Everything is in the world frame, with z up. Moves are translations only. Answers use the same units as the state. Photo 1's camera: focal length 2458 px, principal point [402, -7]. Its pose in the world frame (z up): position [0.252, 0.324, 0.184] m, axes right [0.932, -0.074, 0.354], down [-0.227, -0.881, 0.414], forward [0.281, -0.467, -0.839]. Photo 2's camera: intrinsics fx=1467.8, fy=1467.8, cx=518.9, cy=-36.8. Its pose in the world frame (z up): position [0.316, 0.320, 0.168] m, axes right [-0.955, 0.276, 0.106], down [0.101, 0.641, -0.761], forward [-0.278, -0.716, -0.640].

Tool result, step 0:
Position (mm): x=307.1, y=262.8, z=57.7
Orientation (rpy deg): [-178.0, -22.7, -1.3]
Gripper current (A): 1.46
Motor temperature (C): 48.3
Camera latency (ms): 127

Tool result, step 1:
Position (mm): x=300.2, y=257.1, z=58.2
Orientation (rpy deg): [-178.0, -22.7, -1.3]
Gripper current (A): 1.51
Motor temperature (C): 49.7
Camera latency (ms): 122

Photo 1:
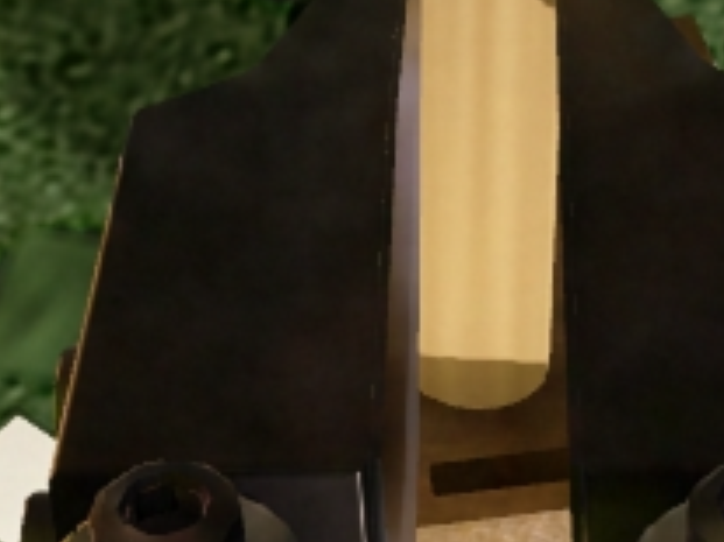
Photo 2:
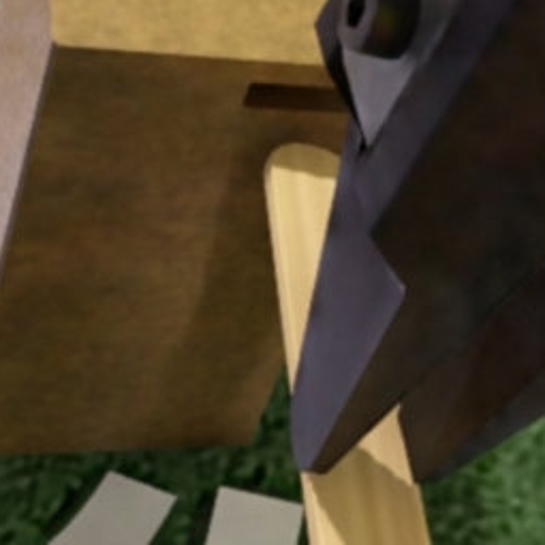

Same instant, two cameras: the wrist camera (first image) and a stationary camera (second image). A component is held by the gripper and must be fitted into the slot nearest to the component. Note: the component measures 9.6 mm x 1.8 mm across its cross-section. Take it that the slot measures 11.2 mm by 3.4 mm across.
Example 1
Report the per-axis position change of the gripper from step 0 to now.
x=-6.9, y=-5.7, z=0.5
